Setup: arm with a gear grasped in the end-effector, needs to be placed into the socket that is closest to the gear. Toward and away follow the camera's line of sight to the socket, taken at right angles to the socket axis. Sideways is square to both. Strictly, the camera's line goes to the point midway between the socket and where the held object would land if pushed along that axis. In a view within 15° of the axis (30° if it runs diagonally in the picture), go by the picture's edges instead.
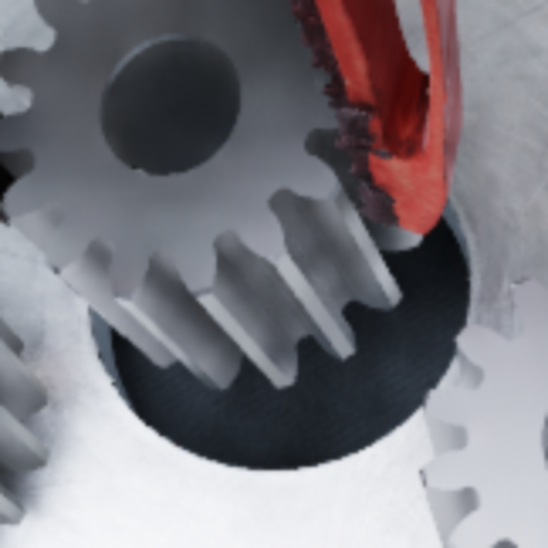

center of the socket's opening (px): (279, 286)
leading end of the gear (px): (258, 228)
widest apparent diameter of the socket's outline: 383 px
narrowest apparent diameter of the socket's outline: 354 px
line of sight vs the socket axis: 31°
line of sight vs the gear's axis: 34°
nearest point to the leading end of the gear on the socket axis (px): (261, 245)
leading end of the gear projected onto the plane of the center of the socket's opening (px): (276, 269)
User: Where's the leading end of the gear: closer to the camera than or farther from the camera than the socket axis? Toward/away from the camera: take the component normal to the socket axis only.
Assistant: farther
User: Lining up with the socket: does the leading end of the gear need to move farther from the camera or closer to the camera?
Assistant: closer
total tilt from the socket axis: 7°
